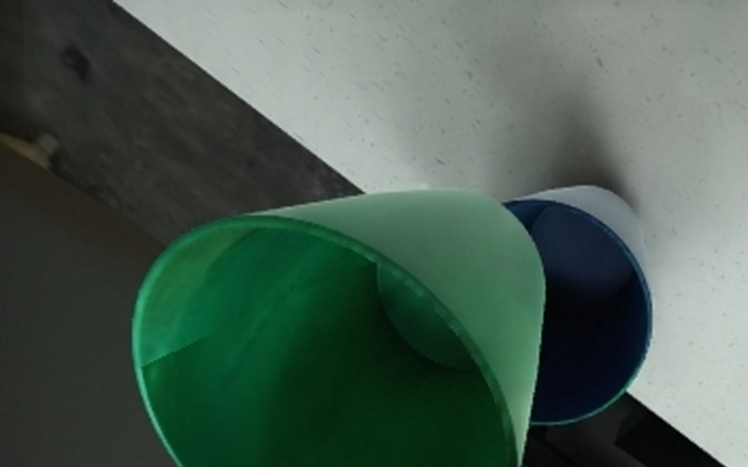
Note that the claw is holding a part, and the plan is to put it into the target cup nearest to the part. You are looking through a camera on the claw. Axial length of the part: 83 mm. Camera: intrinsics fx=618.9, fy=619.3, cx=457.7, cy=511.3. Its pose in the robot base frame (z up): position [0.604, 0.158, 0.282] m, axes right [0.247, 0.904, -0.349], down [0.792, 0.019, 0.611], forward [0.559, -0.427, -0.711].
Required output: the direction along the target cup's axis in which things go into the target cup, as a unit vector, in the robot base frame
[0.00, 0.00, -1.00]
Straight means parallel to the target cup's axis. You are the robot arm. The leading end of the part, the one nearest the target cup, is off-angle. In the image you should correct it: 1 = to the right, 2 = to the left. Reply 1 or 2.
1
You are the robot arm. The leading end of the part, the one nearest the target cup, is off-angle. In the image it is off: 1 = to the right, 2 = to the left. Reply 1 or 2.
2
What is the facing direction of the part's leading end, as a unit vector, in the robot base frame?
[0.00, -0.03, -1.00]
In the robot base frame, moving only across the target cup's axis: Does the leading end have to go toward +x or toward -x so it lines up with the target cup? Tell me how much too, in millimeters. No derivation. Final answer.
+x, 26.5 mm
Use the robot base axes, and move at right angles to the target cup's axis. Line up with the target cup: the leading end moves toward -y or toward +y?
+y
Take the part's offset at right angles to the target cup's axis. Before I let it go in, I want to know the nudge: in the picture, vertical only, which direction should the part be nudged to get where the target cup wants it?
Down
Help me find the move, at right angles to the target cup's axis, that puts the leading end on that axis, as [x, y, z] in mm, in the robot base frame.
[26.5, 8.3, 0.0]
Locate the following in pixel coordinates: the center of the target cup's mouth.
(532, 325)
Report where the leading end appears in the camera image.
(457, 285)
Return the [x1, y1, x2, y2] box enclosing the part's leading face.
[374, 186, 546, 369]
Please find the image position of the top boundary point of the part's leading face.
(457, 186)
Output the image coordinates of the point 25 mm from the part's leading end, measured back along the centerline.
(425, 320)
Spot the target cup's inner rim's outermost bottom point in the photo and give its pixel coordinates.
(524, 420)
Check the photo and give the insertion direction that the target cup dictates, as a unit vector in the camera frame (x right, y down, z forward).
[0.35, -0.61, 0.71]
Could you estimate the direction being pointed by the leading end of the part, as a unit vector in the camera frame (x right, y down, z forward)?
[0.32, -0.61, 0.72]
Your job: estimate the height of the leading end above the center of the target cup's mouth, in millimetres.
33.4 mm
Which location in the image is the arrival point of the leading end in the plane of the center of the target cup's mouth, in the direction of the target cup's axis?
(493, 249)
